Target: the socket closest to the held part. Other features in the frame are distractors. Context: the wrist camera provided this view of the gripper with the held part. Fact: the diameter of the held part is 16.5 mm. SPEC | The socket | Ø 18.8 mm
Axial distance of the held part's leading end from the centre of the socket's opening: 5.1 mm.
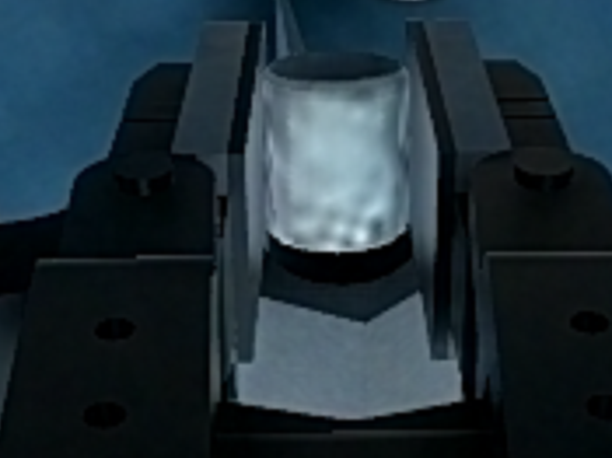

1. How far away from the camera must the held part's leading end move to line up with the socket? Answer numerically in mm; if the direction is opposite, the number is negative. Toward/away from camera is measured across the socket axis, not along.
6

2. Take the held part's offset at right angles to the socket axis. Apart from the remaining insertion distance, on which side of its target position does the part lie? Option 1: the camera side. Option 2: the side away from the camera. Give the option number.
1

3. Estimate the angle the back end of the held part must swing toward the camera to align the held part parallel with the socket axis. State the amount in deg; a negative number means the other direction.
21

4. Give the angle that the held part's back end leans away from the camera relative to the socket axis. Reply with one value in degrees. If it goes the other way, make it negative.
21
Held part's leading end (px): x=336, y=230
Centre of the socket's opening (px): x=341, y=230
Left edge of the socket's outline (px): x=261, y=232
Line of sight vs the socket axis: 49 degrees
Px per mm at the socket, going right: 8.4
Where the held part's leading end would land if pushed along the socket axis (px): x=337, y=264
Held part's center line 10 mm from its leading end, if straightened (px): x=335, y=161
